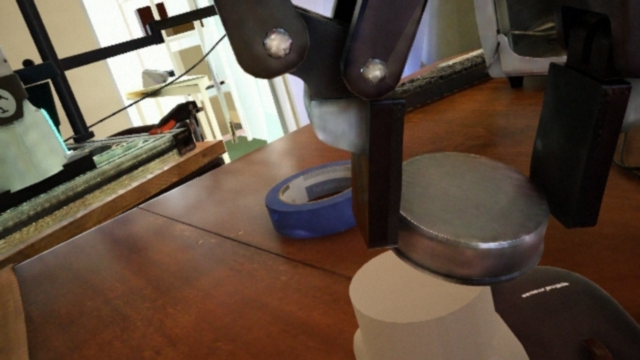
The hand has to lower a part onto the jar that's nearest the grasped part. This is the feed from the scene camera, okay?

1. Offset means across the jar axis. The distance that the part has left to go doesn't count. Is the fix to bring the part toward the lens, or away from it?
Toward the lens, 6.4 mm.
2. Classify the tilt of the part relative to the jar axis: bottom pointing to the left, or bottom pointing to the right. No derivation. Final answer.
Left
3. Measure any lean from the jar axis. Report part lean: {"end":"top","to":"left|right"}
{"end":"top","to":"right"}
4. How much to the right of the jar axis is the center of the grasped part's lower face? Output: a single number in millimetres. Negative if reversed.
14.2
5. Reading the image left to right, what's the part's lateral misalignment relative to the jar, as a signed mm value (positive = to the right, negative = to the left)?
+14.2 mm
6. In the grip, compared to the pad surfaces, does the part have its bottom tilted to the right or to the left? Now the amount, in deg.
0°
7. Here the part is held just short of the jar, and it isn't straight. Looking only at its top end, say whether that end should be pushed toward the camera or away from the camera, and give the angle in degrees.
Away from the camera, 12°
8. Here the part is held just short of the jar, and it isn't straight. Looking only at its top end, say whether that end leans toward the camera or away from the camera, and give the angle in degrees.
Toward the camera, 12°
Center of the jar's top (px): (415, 277)
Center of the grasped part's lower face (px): (458, 228)
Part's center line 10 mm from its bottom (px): (464, 198)
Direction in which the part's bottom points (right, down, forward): [-0.01, 0.83, 0.55]
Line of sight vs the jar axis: 58°
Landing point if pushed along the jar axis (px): (464, 256)
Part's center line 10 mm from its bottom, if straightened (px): (452, 195)
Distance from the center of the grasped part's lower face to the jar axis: 15.6 mm
